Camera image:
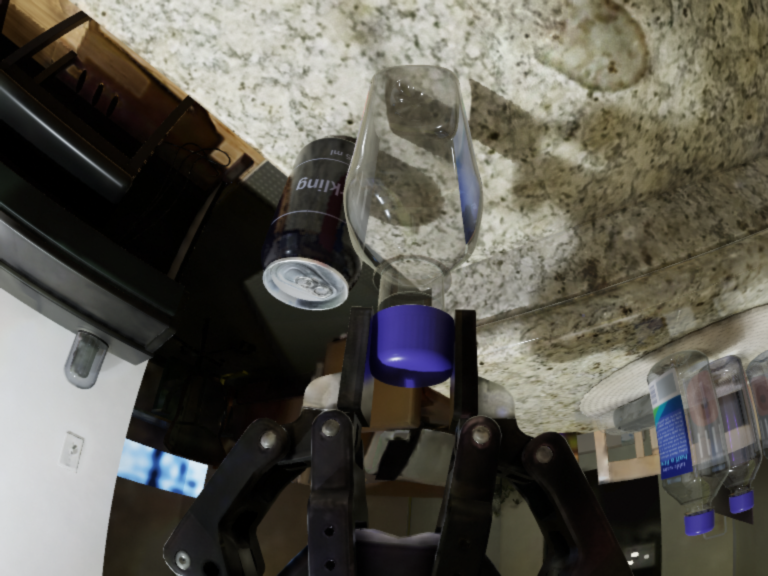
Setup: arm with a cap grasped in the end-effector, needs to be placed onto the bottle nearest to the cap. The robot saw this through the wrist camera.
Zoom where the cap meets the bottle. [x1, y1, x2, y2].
[350, 270, 480, 400]
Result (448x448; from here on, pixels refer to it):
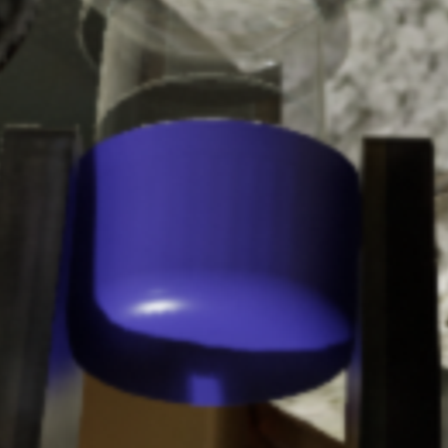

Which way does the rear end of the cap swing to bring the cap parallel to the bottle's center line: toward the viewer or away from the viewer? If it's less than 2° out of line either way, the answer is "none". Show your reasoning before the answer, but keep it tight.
Leading end at [215, 190]
20 mm back along its center line: [210, 369]
If it were straight, that would be at [208, 368]
The difference has a component of 1.2 px away from the viewer
At about 3.48 px/mm, that's 1.2 / 3.48 = 0.3 mm
Its rear end leans asin(0.3 / 20) = 1° that way, so its leading end points toward the viewer
Final answer: none

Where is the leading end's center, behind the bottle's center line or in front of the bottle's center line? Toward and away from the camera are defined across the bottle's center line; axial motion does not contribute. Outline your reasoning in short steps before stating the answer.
Leading end at [215, 190], bottle at [211, 144]
Gap along the axis ≈ 6.6 mm
Pushed straight on, it lands at [217, 137]
Its miss has a component of 7.8 px toward the viewer
Scale that way ≈ 4.68 px/mm
Offset = 7.8 / 4.68 = 1.7 mm
Final answer: in front
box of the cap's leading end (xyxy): [68, 115, 363, 252]
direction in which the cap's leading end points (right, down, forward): [0.06, -0.84, 0.55]
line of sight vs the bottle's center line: 60°
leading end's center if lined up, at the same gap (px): [209, 198]
